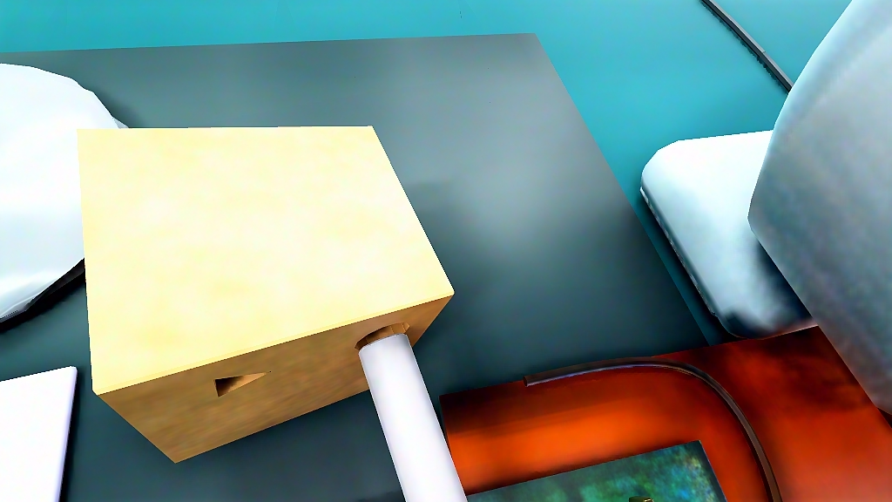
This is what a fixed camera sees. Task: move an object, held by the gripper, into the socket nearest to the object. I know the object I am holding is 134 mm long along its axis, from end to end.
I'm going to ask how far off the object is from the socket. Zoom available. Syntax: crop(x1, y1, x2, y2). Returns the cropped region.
crop(270, 272, 500, 502)
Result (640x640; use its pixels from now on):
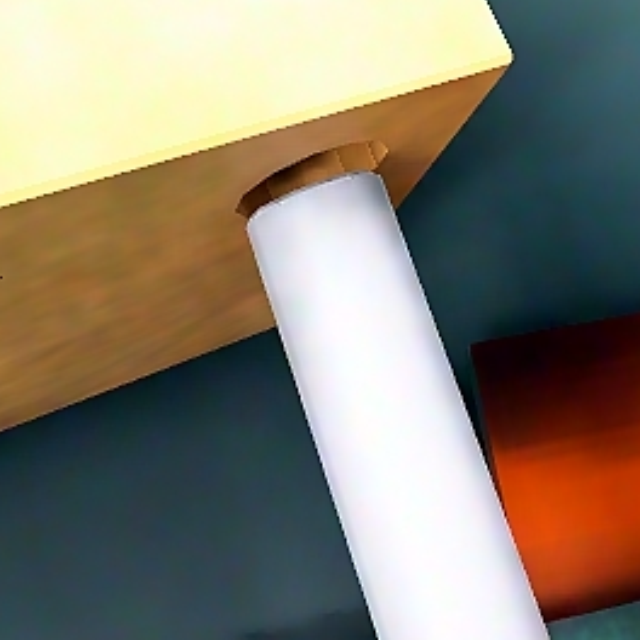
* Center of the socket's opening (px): (313,180)
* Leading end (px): (312,193)
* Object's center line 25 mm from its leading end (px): (438,561)
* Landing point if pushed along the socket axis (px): (307,180)
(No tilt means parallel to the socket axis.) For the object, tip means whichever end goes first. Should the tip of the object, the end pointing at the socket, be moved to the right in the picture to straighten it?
No
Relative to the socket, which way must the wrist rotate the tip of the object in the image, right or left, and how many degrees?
Left, 2 degrees
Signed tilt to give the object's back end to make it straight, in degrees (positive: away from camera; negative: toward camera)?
-8°
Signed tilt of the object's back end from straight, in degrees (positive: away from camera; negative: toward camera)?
+8°
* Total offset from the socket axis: 0.0006 m
